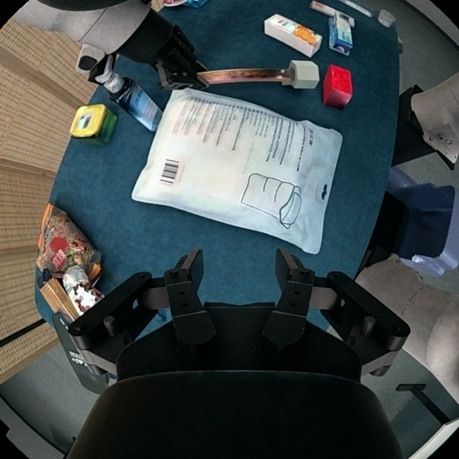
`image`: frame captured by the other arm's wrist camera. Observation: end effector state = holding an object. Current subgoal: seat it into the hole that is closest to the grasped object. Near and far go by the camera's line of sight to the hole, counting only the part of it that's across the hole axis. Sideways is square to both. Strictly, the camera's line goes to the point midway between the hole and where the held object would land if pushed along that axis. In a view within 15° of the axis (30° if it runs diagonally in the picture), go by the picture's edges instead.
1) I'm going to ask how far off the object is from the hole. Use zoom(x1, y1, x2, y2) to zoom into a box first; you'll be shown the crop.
zoom(210, 20, 310, 120)
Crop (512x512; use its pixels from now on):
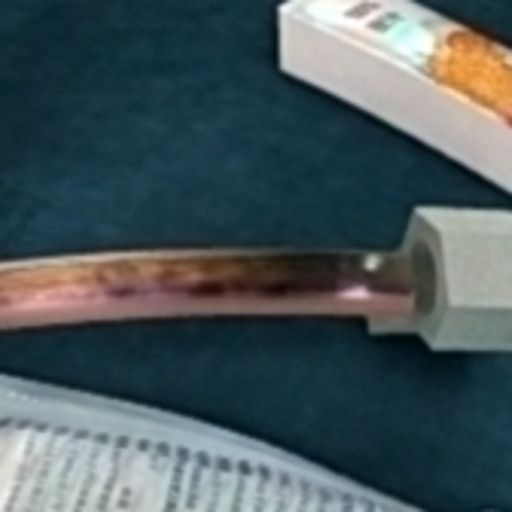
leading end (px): [407, 285]
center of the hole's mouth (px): [423, 277]
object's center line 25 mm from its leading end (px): [337, 282]
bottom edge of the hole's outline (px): [425, 316]
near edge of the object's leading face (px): [417, 285]
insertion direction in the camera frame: [0.99, -0.14, -0.04]
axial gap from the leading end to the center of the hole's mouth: 2.1 mm
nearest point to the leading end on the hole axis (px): [417, 277]
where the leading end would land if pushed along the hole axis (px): [413, 285]
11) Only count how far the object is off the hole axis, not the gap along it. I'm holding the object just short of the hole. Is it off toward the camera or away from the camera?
It's off away from the camera.
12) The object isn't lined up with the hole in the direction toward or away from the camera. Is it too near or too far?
Too far
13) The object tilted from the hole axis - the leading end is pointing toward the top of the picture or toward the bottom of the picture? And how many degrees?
3 degrees down
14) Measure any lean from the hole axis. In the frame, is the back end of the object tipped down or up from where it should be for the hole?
up
